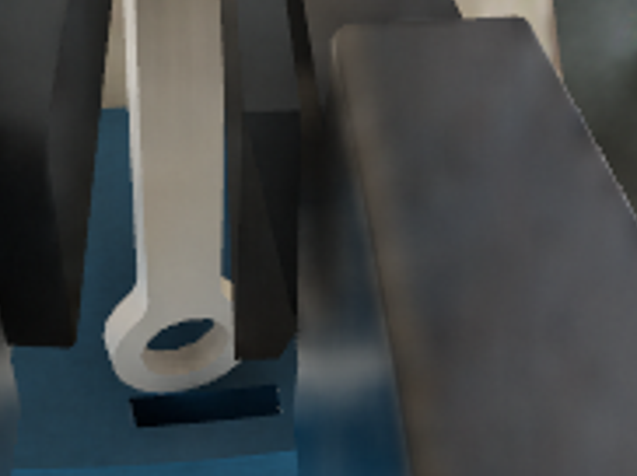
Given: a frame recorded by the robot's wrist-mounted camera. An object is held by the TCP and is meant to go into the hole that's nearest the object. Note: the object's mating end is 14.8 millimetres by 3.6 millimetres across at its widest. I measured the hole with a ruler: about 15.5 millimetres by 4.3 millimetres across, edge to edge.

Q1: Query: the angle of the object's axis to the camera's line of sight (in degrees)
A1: 36.9 degrees
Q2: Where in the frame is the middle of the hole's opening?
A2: (203, 407)
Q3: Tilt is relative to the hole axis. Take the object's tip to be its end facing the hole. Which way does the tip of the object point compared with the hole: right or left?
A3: Left
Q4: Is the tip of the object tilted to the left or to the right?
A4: The tip is tilted to the left.
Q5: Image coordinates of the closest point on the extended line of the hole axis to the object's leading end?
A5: (202, 399)
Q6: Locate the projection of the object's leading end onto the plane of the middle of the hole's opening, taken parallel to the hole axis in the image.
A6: (183, 385)
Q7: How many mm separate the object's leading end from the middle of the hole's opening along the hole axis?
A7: 1.4 mm
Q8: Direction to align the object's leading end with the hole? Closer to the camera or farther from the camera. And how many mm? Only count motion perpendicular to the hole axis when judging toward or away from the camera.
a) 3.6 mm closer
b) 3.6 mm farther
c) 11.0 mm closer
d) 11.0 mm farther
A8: a
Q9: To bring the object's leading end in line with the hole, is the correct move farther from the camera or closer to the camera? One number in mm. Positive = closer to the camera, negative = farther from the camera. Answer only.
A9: +3.6
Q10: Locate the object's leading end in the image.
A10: (181, 377)
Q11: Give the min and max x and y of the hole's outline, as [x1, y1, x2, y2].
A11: [128, 383, 280, 428]
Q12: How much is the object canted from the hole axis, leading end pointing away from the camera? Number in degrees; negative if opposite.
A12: +3.6
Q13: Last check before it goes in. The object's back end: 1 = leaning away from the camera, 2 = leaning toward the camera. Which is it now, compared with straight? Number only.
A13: 2
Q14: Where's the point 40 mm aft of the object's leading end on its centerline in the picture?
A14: (173, 87)
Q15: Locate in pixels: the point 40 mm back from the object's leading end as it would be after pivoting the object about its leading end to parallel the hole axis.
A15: (126, 75)
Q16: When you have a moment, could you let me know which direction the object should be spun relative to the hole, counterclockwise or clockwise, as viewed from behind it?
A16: Clockwise
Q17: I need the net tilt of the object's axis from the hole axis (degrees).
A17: 6.4 degrees
